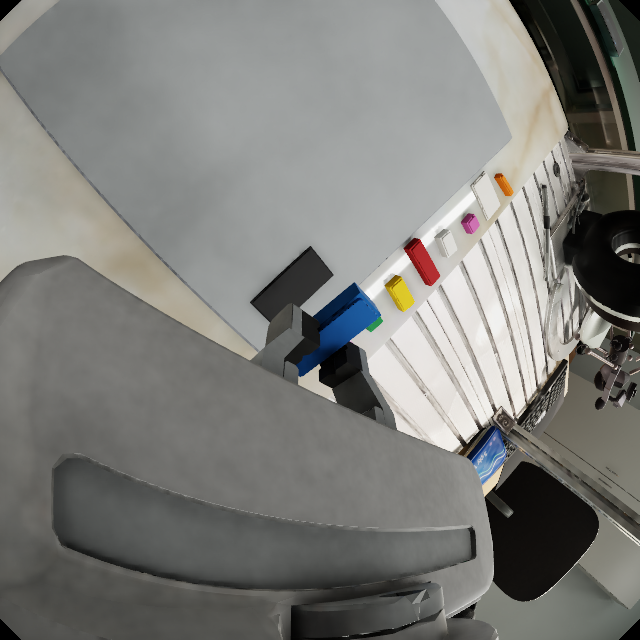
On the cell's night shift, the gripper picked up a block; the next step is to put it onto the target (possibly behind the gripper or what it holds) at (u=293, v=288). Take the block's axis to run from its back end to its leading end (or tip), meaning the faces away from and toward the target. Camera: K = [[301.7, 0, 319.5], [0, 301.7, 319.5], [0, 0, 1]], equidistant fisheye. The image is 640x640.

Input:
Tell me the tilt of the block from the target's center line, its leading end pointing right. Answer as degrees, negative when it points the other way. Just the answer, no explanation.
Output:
+12.4
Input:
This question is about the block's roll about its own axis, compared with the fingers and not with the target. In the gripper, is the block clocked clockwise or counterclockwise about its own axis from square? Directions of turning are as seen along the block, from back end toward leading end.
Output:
clockwise
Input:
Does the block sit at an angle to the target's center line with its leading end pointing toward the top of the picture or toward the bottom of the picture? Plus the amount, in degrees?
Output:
13.1° up
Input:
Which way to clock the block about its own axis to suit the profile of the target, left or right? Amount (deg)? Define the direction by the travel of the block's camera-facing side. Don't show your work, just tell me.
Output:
5.8° right
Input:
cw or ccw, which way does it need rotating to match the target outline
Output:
cw
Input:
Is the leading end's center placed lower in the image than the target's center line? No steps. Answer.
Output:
no
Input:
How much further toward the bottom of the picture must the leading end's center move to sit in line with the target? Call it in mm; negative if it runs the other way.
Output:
+7.8
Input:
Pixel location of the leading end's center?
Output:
[324, 326]
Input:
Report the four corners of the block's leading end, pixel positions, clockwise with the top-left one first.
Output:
[275, 347], [354, 281], [375, 304], [298, 364]
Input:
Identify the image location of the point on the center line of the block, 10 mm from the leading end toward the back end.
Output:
[328, 339]
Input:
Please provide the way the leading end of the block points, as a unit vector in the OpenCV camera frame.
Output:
[-0.15, -0.55, 0.82]
